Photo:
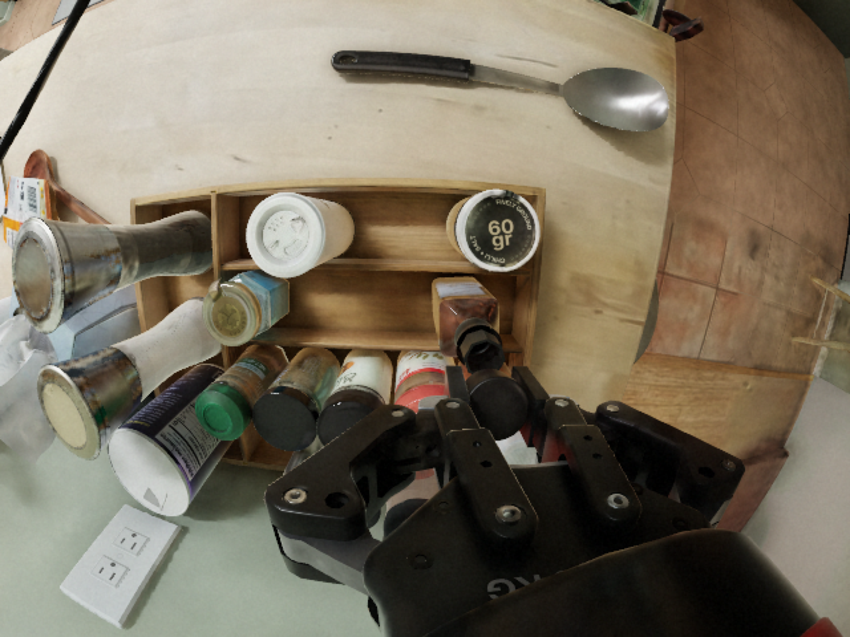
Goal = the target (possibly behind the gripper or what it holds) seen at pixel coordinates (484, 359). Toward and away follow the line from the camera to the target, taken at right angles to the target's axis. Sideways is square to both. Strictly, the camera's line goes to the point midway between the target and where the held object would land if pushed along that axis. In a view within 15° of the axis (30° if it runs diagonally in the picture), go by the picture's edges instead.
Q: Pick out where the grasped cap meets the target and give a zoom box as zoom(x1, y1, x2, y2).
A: zoom(410, 310, 550, 450)
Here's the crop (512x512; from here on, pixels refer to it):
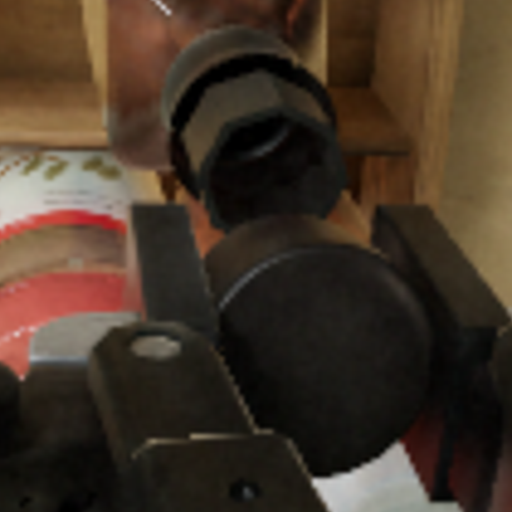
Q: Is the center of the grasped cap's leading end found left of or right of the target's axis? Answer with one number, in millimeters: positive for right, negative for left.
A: -5.9
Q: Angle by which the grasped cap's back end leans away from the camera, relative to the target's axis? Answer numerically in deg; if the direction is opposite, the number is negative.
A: -12
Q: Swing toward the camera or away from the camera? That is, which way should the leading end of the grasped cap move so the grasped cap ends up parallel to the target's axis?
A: toward
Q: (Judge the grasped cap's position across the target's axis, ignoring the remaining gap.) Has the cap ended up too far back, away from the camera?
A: Yes
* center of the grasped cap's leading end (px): (284, 318)
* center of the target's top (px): (272, 178)
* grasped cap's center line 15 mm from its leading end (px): (311, 352)
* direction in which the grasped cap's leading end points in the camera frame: [-0.03, -0.04, 1.00]
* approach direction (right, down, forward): [-0.03, -0.26, 0.96]
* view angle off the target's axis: 24°
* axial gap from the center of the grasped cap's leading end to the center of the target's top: 26.4 mm
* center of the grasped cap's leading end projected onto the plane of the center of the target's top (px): (249, 231)
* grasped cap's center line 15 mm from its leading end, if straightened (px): (309, 379)
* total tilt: 13°
